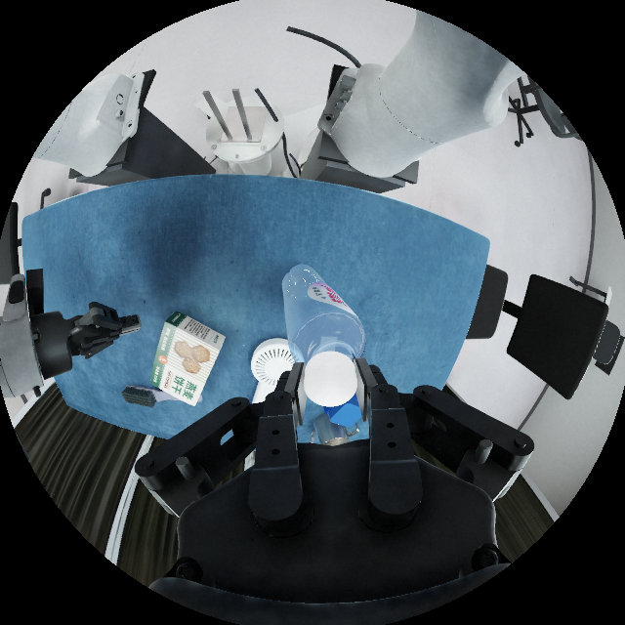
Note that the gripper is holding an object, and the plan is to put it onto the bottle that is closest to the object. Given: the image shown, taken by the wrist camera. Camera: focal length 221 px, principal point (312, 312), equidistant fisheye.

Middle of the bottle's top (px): (333, 362)
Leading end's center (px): (330, 373)
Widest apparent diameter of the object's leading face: 51 px
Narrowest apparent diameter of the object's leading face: 43 px
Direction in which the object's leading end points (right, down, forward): [0.05, -0.27, 0.96]
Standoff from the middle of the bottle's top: 12.6 mm
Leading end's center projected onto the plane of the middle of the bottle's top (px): (326, 362)
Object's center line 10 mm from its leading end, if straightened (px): (333, 383)
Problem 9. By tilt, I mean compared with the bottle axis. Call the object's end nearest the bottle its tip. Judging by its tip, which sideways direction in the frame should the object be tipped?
Left
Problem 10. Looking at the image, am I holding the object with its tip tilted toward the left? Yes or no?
No
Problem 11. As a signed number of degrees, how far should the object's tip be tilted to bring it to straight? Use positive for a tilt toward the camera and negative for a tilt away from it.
+9°
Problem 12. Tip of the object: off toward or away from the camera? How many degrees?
Away, 9°
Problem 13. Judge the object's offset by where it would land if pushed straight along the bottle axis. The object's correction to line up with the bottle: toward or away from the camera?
Away
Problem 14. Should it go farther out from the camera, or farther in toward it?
Farther out from the camera, 2.1 mm.
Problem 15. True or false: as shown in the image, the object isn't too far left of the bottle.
False
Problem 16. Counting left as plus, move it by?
-5.0 mm
